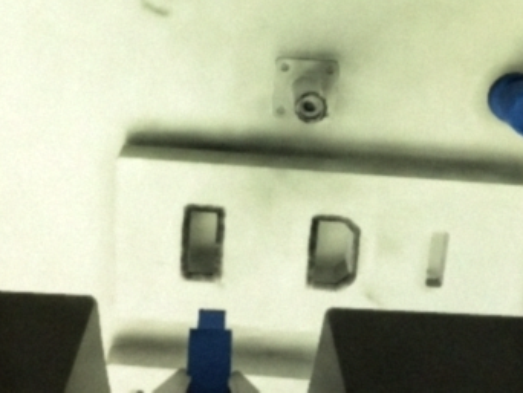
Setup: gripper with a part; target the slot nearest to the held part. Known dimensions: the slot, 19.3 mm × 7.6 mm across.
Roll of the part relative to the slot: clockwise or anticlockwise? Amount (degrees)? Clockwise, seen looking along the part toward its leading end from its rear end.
3° anticlockwise
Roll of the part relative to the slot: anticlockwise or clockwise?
Anticlockwise
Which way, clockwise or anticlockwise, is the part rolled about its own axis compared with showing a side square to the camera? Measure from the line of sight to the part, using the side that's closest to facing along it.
Anticlockwise
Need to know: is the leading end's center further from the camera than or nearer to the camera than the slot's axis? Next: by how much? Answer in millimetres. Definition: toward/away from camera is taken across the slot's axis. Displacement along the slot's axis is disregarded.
9 mm further
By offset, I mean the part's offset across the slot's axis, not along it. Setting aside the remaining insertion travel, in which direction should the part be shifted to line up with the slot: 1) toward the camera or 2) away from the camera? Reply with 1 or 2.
1
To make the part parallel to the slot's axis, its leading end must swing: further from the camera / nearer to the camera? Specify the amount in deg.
7° nearer
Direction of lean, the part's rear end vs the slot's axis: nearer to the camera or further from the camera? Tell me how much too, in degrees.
7° nearer
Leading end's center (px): (211, 345)
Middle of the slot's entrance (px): (202, 243)
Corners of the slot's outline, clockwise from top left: (190, 211), (217, 213), (213, 275), (187, 273)
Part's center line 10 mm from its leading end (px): (210, 371)
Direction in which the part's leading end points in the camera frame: [0.03, -0.09, 1.00]
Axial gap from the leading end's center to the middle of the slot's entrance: 30 mm
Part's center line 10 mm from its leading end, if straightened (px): (209, 375)
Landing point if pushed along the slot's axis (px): (216, 275)
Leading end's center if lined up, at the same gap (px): (195, 309)
